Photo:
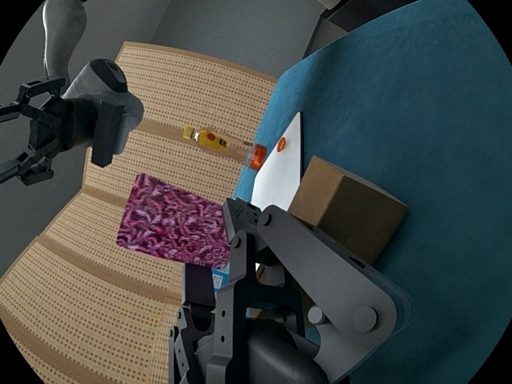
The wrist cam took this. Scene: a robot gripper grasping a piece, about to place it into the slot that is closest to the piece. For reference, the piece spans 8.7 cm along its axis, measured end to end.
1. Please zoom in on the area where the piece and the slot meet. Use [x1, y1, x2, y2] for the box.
[90, 120, 330, 360]
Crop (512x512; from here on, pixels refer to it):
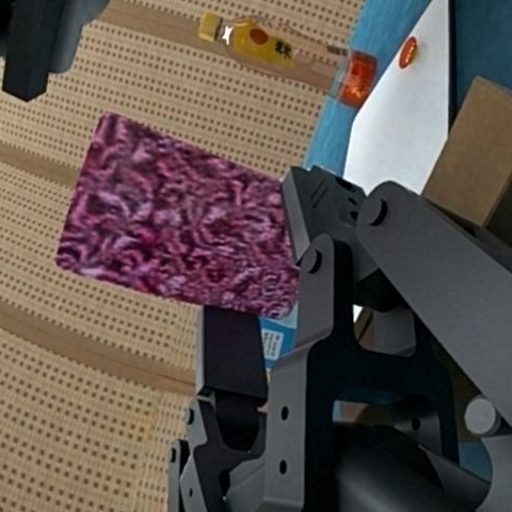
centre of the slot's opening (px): x=385, y=290
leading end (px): x=322, y=269
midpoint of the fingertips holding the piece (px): x=267, y=261
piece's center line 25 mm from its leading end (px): x=261, y=254
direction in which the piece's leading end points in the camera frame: [0.75, 0.35, 0.57]
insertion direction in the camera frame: [0.93, 0.29, 0.22]
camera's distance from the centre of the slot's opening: 12.8 cm
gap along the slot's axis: 14.0 mm
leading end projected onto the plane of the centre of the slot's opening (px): x=359, y=278
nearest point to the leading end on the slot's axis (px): x=341, y=280
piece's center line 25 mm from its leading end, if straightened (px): x=254, y=251
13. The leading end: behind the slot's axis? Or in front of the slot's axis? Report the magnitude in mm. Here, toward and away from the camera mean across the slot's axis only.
27.9 mm behind
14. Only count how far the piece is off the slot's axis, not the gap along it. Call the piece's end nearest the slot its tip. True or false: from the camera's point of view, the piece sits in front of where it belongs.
False
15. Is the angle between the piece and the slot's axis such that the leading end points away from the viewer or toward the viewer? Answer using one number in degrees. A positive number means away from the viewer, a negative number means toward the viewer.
+23
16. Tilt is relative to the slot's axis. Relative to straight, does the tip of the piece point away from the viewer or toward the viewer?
away
